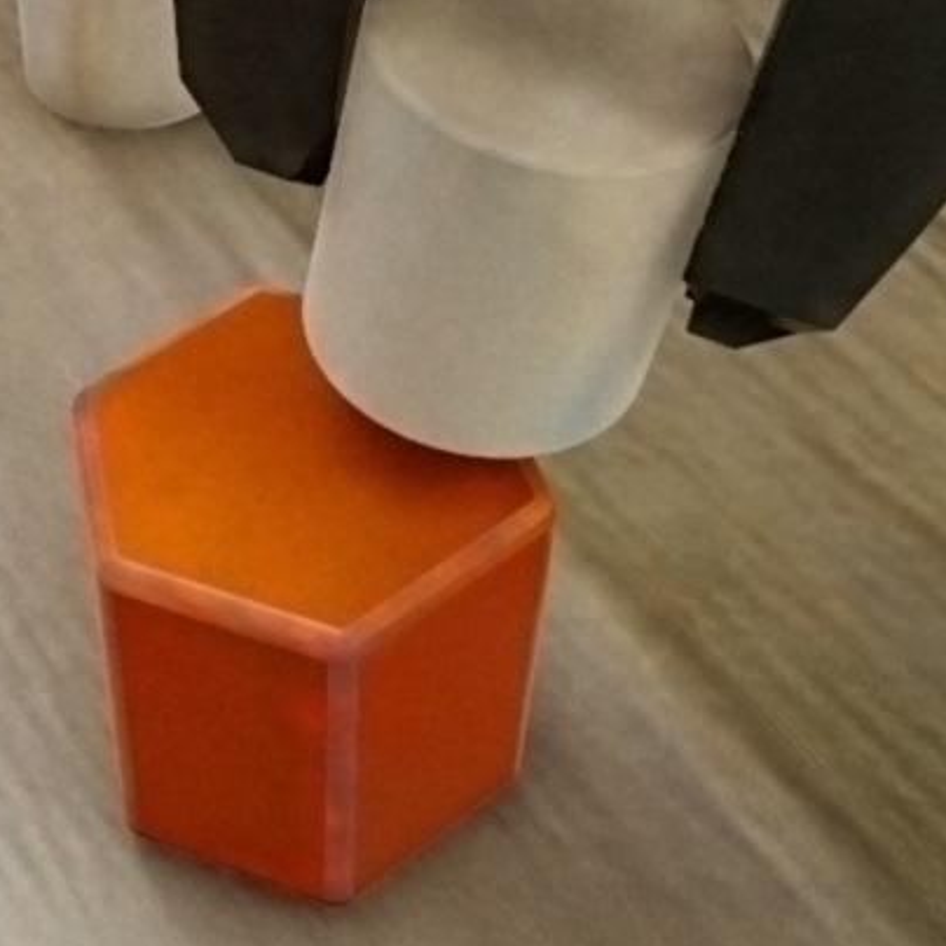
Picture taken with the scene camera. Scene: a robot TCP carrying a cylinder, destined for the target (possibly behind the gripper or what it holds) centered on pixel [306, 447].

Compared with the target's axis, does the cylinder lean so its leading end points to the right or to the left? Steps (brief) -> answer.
Leading end at (473, 331)
20 mm back along its center line: (525, 145)
If it were straight, that would be at (490, 142)
The difference has a component of 35.3 px to the right
At about 13.3 px/mm, that's 35.3 / 13.3 = 2.7 mm
Its top leans asin(2.7 / 20) = 8° that way, so its leading end points to the left
So: Left
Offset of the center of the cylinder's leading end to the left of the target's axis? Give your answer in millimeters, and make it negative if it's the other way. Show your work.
Leading end at (473, 331), target at (306, 447)
Gap along the axis ≈ 6.6 mm
Pushed straight on, it lands at (468, 386)
Its miss has a component of 158.3 px to the right
Scale that way ≈ 11.84 px/mm
Offset = 158.3 / 11.84 = 13.4 mm
So: -13.4
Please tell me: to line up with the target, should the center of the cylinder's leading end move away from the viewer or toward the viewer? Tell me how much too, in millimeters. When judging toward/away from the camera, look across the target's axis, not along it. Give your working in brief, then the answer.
Leading end at (473, 331), target at (306, 447)
Gap along the axis ≈ 6.6 mm
Pushed straight on, it lands at (468, 386)
Its miss has a component of 67.4 px away from the viewer
Scale that way ≈ 8.56 px/mm
Offset = 67.4 / 8.56 = 7.9 mm
So: Toward, 7.9 mm
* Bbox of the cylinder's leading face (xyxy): [302, 214, 644, 461]
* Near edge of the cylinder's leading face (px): (471, 459)
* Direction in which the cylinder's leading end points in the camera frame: [-0.09, 0.66, 0.75]
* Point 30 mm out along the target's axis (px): (307, 168)
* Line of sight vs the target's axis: 42°
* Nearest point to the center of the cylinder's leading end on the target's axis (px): (306, 391)
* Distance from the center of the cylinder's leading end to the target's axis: 15.5 mm
